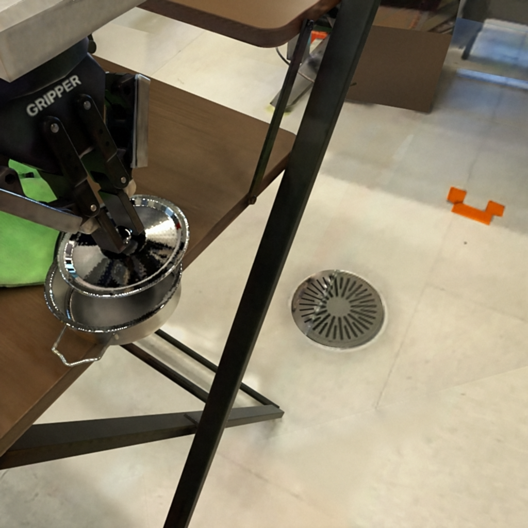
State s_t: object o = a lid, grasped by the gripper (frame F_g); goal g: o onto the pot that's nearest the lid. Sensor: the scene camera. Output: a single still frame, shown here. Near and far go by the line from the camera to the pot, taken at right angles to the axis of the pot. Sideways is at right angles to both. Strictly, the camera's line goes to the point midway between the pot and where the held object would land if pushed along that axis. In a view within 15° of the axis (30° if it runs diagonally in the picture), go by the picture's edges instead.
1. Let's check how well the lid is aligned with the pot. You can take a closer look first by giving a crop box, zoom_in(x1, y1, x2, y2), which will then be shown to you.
zoom_in(0, 100, 280, 380)
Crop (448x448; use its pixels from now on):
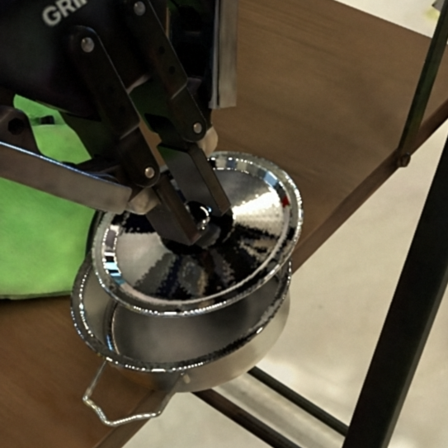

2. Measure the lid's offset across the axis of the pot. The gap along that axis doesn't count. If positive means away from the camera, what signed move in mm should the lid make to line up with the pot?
-17.7 mm

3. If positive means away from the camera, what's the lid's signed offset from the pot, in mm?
+17.7 mm

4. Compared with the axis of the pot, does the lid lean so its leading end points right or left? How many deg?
4° right

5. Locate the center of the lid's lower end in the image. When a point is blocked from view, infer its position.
x=199, y=231

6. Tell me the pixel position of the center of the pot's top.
x=182, y=276

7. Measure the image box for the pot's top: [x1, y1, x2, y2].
[70, 196, 290, 371]

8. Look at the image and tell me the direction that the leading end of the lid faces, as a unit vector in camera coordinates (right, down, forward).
[0.10, 0.60, 0.79]

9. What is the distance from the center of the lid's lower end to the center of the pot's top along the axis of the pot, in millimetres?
5.2

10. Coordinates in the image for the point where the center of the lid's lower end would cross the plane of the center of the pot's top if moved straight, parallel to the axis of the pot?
x=202, y=238

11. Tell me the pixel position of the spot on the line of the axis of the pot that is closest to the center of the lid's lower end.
x=179, y=269

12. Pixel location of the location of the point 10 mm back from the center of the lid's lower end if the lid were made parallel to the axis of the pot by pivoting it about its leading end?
x=194, y=216
